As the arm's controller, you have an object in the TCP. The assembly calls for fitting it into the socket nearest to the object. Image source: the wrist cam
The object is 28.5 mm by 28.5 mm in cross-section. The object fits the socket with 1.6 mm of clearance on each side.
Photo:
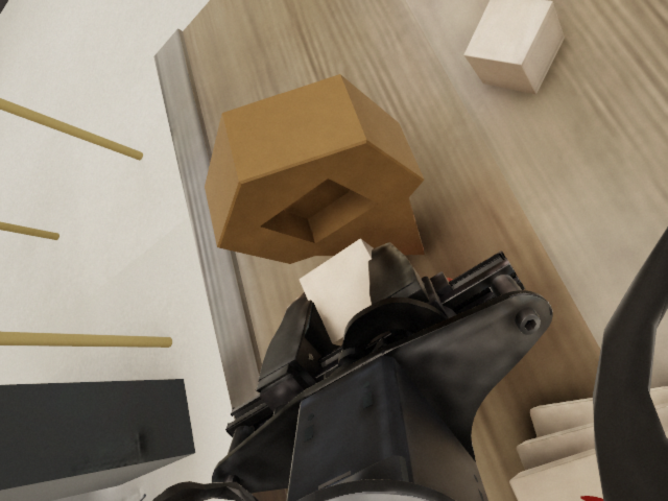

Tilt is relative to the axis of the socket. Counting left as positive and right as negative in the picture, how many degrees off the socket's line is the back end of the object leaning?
-7.6°
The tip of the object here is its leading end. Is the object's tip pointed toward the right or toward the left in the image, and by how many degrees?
Toward the left, 7.6°
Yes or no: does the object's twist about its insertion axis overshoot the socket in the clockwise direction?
Yes
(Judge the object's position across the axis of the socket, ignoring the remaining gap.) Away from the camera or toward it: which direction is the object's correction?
Toward the camera.
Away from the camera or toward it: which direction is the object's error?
Away from the camera.
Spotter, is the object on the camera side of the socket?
No
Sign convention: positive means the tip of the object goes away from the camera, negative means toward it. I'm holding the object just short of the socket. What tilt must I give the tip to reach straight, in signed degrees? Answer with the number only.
-3.7
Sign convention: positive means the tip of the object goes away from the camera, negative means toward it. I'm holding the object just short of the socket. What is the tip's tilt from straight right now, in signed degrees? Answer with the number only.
3.7
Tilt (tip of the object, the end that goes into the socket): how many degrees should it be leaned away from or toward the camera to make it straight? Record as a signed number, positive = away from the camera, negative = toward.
-3.7°
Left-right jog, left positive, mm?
2.2 mm
